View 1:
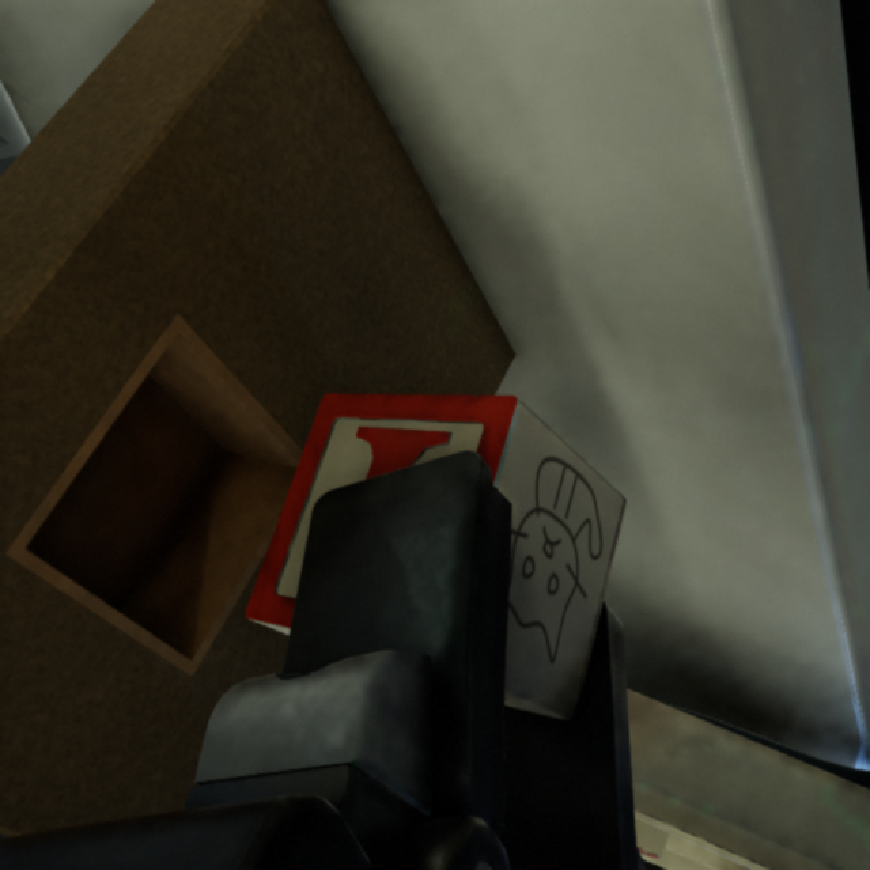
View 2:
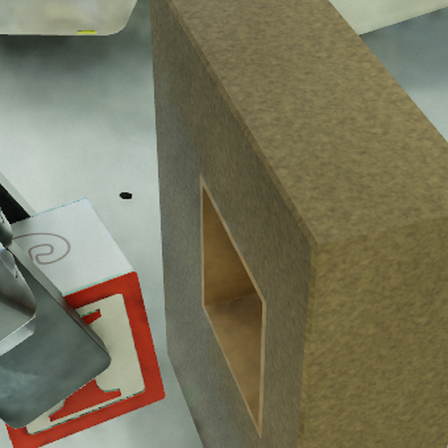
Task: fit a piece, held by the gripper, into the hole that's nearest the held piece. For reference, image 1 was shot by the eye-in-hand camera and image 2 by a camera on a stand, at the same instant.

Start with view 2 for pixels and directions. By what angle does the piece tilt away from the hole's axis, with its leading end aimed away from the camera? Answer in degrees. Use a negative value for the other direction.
1
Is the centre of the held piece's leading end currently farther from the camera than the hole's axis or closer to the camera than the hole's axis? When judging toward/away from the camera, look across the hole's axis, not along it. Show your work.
View 2: leading end at (126, 294), hole at (230, 304)
View 1: leading end at (357, 542), hole at (185, 503)
Let g be the gap along the axis, d the offset away from view 2's camera, and s the offset downward in view 2
s ≈ -6.1 mm
In view 2 it looks 18.7 mm out along the axis: 0.97 g + 0.23 d = 18.7
In view 1 it looks 22.8 mm out along the axis: 0.67 g + 0.66 d - 0.35 s = 22.8
Solving: g = 15.6 mm, d = 15.5 mm
So: Farther
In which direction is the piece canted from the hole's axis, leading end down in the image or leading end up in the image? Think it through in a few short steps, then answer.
Leading end at (126, 294)
10 mm back along its center line: (76, 312)
If it were straight, that would be at (74, 305)
The difference has a component of 7.0 px down in the image
At about 5.33 px/mm, that's 7.0 / 5.33 = 1.3 mm
Its back end leans asin(1.3 / 10) = 7° that way, so its leading end points up in the image
So: Up
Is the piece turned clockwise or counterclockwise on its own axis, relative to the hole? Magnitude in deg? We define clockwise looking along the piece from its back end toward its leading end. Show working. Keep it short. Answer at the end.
Across its leading end, its midline runs from (110, 230) to (140, 353)
Matched to the hole, that would run from (115, 237) to (135, 345)
So it's rolled about 10° counterclockwise
So: Counterclockwise, 10°
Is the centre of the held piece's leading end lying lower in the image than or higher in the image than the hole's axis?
Higher
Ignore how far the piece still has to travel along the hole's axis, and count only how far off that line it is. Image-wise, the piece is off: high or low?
High
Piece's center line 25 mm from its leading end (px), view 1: (515, 564)
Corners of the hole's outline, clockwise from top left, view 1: (178, 331), (305, 469), (191, 660), (24, 548)
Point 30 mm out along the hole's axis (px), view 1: (362, 557)
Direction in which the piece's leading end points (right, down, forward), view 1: [-0.79, -0.03, 0.61]
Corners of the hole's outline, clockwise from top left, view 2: (202, 184), (262, 303), (258, 428), (204, 306)
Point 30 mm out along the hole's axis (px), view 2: (65, 342)
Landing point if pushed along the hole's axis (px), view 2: (204, 276)
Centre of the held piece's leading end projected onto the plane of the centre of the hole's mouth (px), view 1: (274, 517)
